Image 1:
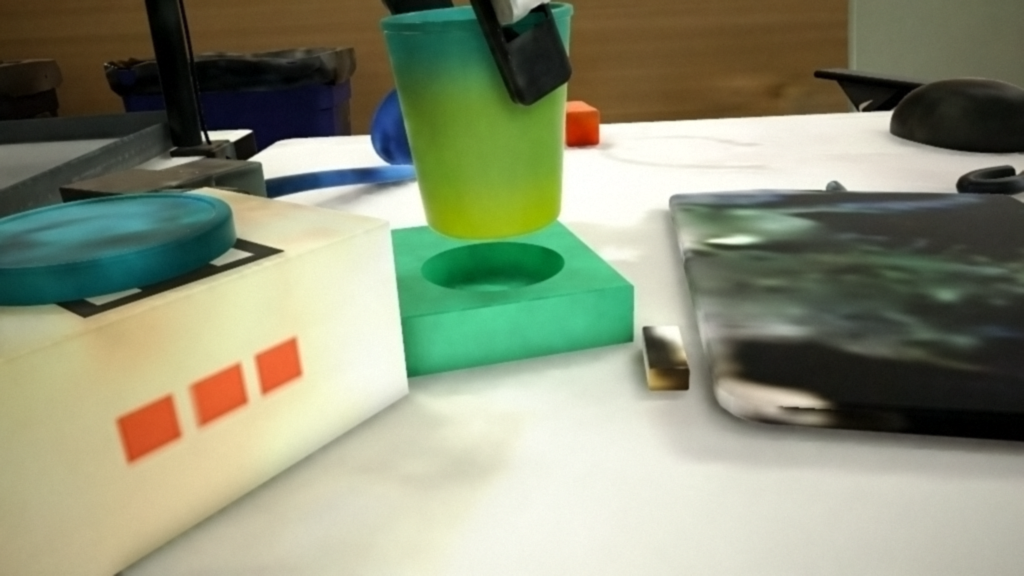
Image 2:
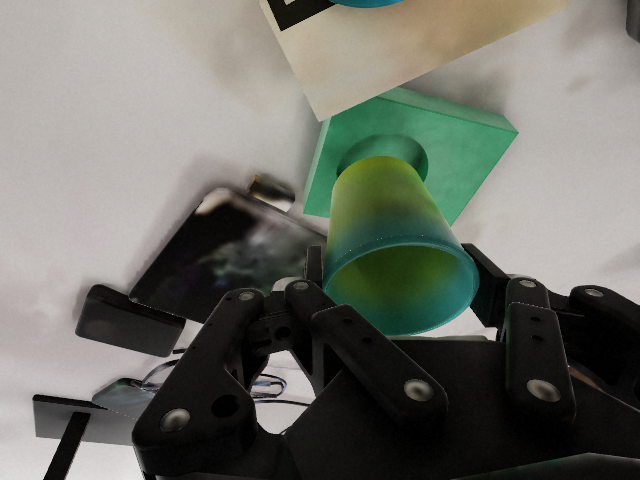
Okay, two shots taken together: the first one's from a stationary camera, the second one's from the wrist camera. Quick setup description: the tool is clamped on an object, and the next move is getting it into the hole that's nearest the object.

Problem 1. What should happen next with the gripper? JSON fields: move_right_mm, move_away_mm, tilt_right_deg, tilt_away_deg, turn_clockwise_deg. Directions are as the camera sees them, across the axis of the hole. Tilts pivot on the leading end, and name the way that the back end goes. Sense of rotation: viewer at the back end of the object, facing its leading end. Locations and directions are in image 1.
{"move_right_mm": -1.6, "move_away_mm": 7.0, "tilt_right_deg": 1, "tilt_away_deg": 2, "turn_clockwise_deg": 0}
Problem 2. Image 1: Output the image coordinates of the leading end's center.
[494, 218]
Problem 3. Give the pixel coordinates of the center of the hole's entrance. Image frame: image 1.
[492, 264]
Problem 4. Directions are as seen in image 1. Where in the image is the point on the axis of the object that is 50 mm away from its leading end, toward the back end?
[482, 85]
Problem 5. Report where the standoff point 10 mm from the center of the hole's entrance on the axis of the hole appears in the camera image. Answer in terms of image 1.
[491, 240]
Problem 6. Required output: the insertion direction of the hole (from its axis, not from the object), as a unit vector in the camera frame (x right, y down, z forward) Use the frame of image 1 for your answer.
[0.05, 0.93, 0.36]
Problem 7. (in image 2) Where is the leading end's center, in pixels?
[375, 193]
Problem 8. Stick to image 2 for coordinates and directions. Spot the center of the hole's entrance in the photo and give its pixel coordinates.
[381, 174]
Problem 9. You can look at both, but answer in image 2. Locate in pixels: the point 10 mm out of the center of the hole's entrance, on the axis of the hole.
[384, 184]
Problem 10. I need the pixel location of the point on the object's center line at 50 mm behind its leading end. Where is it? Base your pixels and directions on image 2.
[388, 254]
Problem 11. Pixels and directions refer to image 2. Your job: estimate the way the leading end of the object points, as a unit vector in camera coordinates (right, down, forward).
[0.00, -0.69, 0.73]
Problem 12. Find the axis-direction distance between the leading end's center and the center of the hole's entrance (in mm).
20.9 mm
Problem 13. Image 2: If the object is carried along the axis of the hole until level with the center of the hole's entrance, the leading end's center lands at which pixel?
[371, 172]
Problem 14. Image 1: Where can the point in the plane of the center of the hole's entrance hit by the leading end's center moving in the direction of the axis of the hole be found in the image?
[497, 270]
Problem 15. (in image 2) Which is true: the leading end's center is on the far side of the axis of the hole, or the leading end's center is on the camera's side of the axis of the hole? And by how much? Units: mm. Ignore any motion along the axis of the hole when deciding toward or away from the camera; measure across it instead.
Camera's side, 3.8 mm
